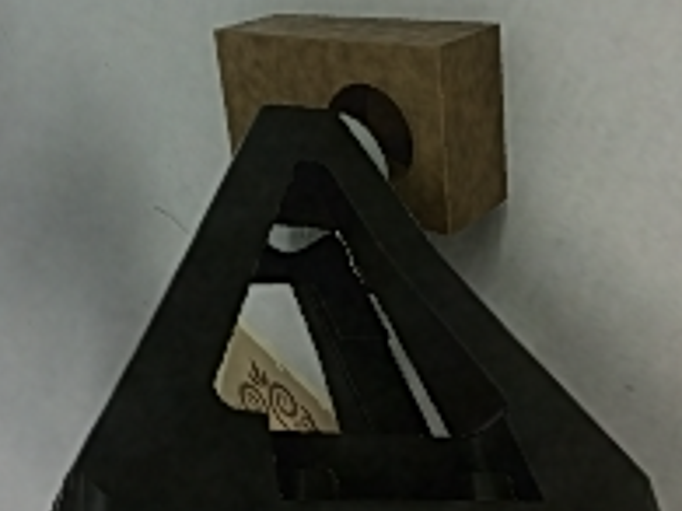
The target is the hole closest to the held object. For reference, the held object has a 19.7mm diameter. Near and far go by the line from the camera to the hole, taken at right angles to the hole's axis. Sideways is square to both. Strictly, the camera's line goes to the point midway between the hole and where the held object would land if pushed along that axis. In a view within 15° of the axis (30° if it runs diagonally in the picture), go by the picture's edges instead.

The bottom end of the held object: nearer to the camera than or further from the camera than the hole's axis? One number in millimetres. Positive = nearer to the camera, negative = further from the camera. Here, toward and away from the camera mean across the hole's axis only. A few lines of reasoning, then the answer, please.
Leading end at (352, 160), hole at (367, 137)
Gap along the axis ≈ 2.4 mm
Pushed straight in, it lands at (359, 156)
Its miss has a component of 15.6 px further from the camera
Scale that way ≈ 3.6 px/mm
Offset = 15.6 / 3.6 = 4.3 mm
Answer: -4.3
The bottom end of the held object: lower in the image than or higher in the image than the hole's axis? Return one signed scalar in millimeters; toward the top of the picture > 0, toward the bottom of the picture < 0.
-2.8
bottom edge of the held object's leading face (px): (375, 206)
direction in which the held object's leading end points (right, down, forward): [0.75, -0.34, 0.57]
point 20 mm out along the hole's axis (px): (295, 170)
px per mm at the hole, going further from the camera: 3.7
